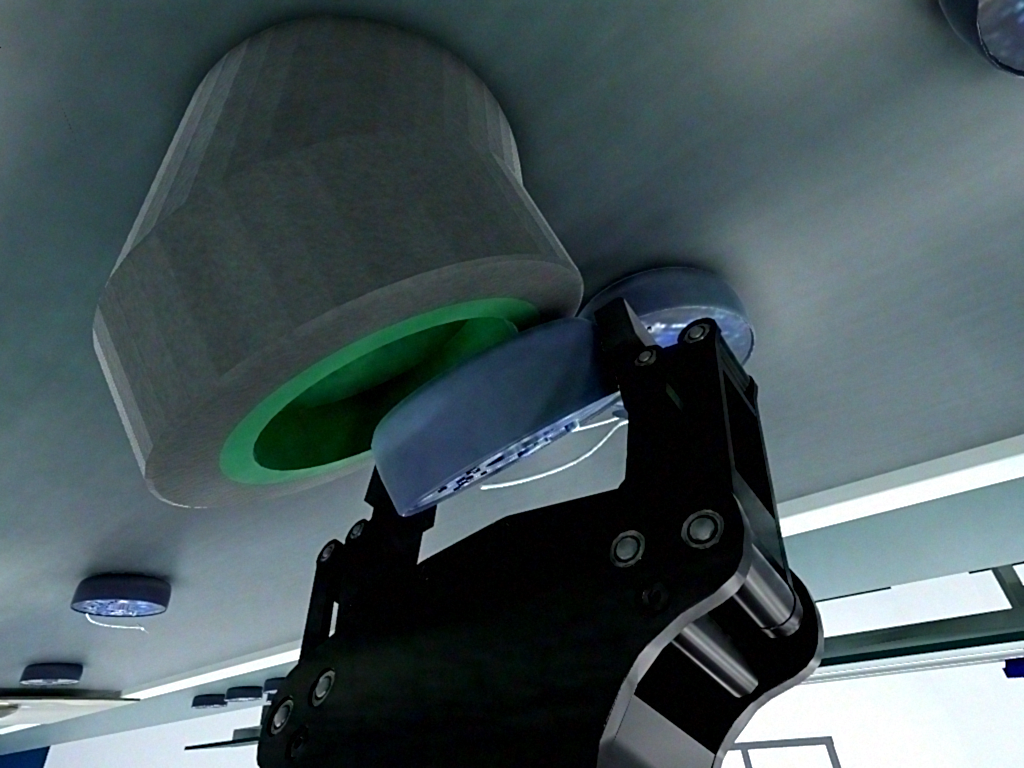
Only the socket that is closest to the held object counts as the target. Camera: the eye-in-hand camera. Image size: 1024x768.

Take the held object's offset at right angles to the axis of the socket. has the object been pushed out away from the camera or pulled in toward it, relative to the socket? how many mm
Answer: pushed out away from the camera, 4.6 mm

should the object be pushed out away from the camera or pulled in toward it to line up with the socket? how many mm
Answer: pulled in toward the camera, 4.6 mm

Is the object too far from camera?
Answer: Yes

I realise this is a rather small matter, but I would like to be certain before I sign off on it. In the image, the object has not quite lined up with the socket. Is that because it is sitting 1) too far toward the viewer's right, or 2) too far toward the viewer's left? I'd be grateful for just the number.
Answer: 1

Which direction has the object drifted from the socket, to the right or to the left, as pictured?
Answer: It has drifted to the right.

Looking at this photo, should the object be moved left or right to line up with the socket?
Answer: It should be moved left.

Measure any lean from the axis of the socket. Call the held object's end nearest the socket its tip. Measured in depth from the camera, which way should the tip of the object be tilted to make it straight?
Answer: Away from the camera

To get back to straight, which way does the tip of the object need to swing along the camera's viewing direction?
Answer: Away from the camera

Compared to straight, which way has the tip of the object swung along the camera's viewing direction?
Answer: Toward the camera
